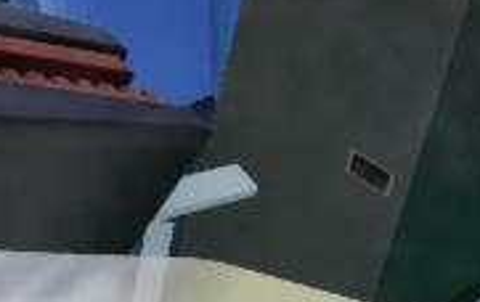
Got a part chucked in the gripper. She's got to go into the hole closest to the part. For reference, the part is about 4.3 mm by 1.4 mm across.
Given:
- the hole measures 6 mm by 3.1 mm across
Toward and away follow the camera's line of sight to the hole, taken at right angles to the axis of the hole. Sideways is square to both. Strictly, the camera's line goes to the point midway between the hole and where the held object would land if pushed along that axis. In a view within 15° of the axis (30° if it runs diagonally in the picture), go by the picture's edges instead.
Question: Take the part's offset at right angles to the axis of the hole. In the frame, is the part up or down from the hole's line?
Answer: It's up from the line in the frame.

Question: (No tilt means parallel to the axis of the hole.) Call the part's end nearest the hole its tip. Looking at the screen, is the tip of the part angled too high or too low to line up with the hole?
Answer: Too low

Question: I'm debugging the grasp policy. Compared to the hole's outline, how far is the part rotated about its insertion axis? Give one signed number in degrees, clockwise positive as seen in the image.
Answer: 15°

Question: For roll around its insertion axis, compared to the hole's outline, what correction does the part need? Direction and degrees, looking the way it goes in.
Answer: Counterclockwise 15°

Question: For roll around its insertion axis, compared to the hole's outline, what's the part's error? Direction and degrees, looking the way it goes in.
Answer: Clockwise 15°

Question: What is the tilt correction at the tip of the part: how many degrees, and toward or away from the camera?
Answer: 6° toward the camera

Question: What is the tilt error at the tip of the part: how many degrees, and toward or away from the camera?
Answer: 6° away from the camera
